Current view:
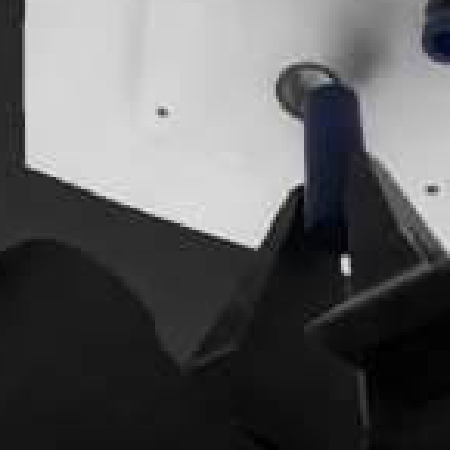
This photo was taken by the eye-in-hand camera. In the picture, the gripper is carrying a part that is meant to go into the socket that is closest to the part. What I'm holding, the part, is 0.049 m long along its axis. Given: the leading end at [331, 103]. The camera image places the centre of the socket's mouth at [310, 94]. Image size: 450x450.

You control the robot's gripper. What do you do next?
Swing the part's back end 14 degrees left and 4 degrees closer to the camera, pivoting on its leading end. Move the part 6.7 mm left and 5.4 mm farther from the camera. Then guide it straight in.
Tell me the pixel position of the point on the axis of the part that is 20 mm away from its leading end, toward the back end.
[335, 152]
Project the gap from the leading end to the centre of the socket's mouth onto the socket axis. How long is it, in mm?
9.4 mm
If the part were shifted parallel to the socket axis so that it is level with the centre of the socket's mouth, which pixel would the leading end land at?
[336, 87]
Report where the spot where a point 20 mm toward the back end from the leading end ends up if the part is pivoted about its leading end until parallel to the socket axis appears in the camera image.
[318, 144]
